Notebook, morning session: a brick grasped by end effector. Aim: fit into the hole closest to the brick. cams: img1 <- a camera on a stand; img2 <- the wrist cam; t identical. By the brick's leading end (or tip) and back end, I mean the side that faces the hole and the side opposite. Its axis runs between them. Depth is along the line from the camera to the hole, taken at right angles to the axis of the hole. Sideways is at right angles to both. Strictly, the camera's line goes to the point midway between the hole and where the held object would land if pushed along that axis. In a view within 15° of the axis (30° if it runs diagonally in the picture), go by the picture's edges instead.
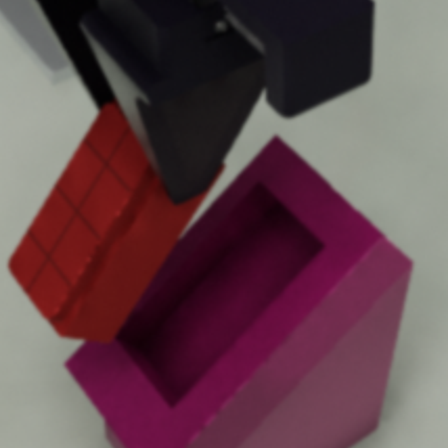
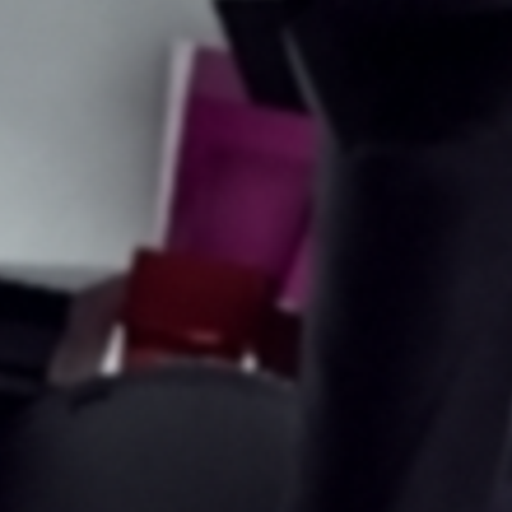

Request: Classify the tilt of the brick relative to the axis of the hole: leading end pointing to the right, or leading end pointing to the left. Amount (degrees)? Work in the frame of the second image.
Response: Right, 1 deg

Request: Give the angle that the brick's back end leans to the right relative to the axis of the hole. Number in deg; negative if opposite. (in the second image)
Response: -1

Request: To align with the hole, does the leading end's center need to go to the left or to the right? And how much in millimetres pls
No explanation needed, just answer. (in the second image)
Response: Right, 14 mm

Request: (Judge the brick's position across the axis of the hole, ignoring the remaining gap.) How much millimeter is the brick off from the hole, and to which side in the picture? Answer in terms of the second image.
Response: 14 mm to the left

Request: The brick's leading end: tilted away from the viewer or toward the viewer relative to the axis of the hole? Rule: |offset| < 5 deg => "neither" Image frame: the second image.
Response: Toward

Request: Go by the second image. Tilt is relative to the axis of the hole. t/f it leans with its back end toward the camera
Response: false

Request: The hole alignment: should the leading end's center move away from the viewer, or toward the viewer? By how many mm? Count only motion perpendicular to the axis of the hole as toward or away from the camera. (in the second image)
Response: Away, 2 mm

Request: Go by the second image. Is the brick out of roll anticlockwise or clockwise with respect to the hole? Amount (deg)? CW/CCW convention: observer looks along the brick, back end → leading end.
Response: Clockwise, 1 deg
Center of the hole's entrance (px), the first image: (216, 292)
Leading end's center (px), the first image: (138, 224)
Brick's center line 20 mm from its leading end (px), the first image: (87, 213)
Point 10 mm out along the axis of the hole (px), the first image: (199, 281)
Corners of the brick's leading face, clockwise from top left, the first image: (166, 103), (226, 165), (109, 344), (57, 277)
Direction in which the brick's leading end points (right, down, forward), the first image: [0.66, 0.15, 0.73]
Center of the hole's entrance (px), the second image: (247, 235)
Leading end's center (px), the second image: (187, 305)
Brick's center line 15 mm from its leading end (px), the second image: (179, 357)
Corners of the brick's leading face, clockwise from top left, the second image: (133, 244), (266, 268), (227, 351), (126, 334)
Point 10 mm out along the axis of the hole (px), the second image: (244, 260)
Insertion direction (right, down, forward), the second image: [0.10, -0.79, 0.61]
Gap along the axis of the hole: 31 mm
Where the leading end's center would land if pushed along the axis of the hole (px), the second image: (200, 223)
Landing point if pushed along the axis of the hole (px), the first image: (193, 261)

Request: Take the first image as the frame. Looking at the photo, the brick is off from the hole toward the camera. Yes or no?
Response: No
